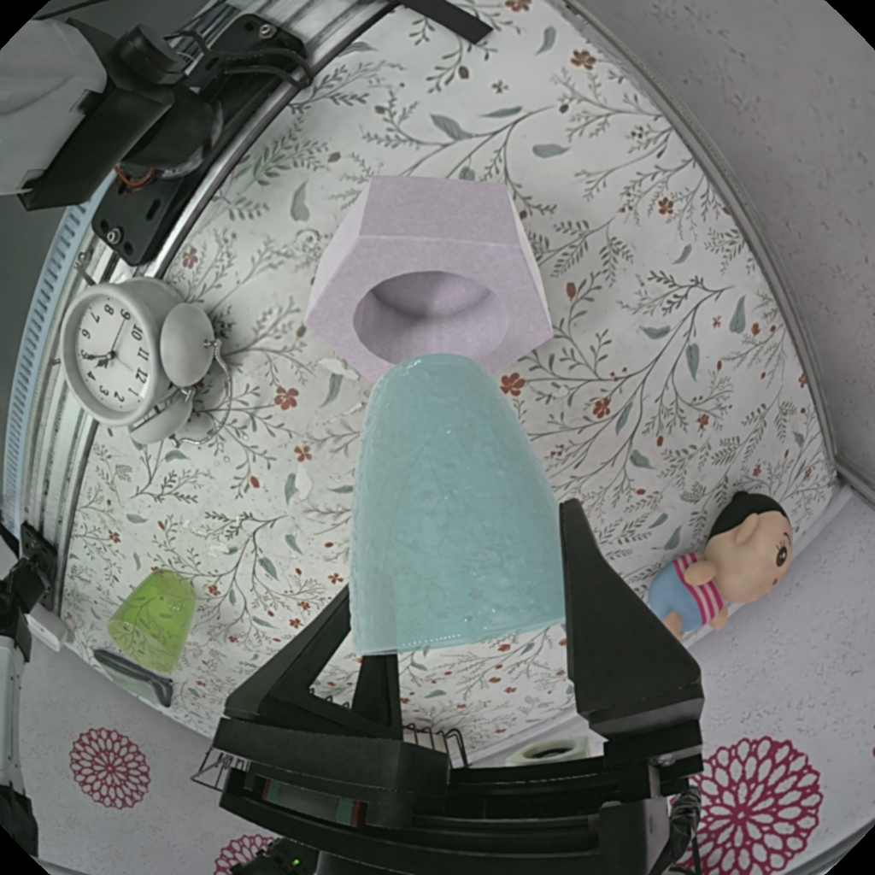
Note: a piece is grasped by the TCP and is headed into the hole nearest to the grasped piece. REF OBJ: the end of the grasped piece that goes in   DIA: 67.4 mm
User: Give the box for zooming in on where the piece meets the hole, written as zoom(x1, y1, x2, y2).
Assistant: zoom(100, 140, 630, 670)
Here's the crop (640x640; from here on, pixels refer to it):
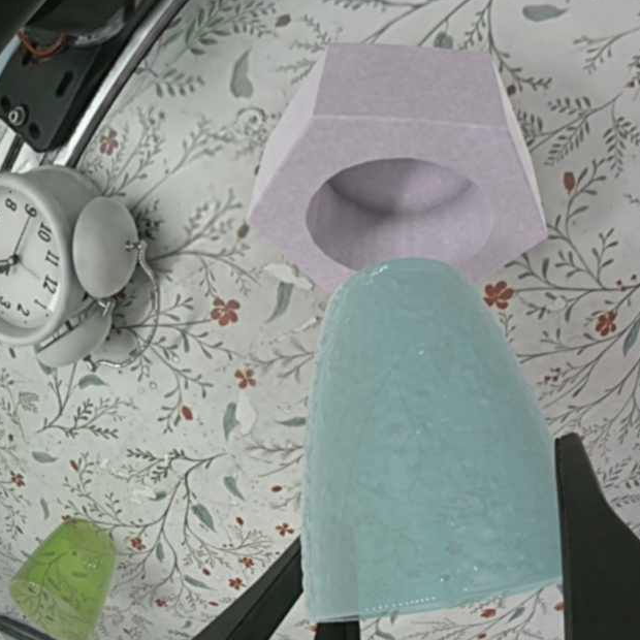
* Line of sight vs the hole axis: 50°
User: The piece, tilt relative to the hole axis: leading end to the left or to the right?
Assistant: Left
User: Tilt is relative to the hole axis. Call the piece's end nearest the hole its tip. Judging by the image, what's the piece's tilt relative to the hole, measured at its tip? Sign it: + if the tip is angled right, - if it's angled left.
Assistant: -8°
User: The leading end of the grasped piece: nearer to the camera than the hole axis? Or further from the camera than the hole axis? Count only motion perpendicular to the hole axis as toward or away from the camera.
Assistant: Further
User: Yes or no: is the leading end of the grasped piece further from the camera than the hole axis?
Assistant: Yes
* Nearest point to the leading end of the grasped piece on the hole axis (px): (398, 297)
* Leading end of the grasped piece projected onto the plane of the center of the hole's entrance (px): (401, 236)
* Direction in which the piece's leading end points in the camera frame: [-0.14, -0.85, 0.51]
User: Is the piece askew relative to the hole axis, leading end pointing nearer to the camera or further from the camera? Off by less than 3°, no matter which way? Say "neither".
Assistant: Further
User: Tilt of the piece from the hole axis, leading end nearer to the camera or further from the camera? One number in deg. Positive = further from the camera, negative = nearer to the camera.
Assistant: 7
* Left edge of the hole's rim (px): (306, 227)
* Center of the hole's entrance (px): (399, 226)
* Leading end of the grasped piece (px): (401, 306)
